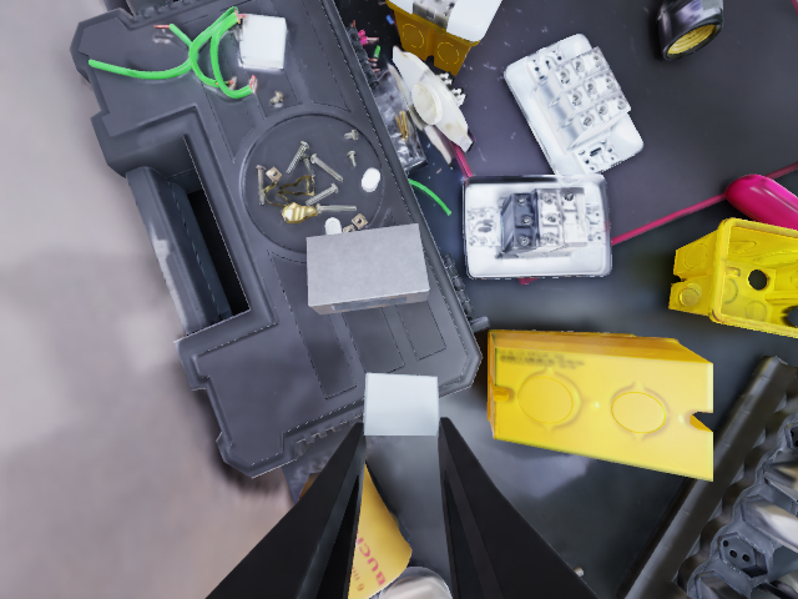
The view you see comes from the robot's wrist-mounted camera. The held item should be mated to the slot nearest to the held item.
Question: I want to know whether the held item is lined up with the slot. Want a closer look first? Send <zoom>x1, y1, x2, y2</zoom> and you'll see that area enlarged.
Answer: <zoom>260, 250, 510, 500</zoom>
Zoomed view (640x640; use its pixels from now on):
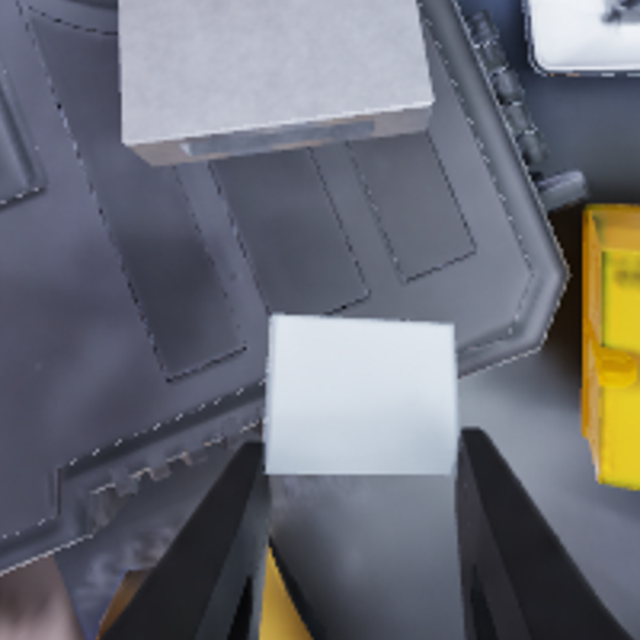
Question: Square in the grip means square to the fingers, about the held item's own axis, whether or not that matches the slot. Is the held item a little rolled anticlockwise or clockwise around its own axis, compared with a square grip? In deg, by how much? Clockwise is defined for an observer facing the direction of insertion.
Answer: Clockwise, 15°
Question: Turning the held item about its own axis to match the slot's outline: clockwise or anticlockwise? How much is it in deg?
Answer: Anticlockwise, 16°
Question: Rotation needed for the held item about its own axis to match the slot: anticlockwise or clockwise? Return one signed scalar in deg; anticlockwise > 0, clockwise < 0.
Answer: 16
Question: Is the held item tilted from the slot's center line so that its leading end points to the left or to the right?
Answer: Right
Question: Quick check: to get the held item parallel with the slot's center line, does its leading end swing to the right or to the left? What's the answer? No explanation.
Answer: Left
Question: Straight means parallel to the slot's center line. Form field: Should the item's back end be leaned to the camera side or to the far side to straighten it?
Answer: The back end should be leaned 9° to the far side.
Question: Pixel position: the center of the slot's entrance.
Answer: (280, 138)
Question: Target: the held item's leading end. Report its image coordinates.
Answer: (364, 320)
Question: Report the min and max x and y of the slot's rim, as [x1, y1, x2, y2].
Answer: [179, 119, 375, 156]
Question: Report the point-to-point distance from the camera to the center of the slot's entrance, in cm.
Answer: 11.3 cm
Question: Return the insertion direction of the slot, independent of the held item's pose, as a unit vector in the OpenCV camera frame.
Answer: [-0.13, -0.94, 0.30]
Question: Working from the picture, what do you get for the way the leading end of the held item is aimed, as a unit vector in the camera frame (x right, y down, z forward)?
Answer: [0.01, -0.90, 0.44]
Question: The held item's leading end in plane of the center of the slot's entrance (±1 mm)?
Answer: No
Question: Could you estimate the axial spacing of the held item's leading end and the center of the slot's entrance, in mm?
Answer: 31 mm
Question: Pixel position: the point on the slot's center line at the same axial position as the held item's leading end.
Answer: (299, 330)
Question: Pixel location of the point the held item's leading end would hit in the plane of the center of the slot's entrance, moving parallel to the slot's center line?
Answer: (338, 126)
